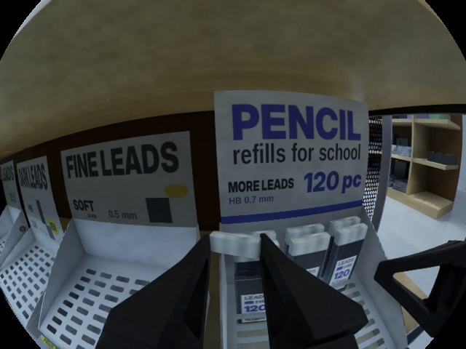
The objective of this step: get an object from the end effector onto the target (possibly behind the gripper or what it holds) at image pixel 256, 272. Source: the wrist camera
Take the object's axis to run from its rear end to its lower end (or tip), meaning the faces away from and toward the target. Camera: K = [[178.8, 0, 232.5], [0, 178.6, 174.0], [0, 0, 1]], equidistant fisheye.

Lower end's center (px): [234, 252]
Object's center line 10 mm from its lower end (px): [234, 238]
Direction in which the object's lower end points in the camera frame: [0.02, 0.99, 0.14]
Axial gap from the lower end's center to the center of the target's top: 19.4 mm
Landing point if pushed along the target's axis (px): [235, 273]
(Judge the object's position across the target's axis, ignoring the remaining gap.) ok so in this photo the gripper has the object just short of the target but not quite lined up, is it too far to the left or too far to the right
too far to the left
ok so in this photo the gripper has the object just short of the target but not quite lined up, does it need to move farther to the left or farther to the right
farther to the right
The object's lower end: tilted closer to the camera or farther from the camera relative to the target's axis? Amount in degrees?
4° closer
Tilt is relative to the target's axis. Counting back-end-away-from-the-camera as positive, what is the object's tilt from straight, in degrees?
4 degrees
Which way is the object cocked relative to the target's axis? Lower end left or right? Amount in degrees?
0°
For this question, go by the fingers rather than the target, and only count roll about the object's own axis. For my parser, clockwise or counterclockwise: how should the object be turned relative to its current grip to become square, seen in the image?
counterclockwise
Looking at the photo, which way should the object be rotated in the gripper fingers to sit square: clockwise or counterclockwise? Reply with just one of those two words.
counterclockwise
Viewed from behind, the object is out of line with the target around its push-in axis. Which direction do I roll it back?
Counterclockwise
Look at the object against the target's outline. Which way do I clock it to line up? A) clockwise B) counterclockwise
B
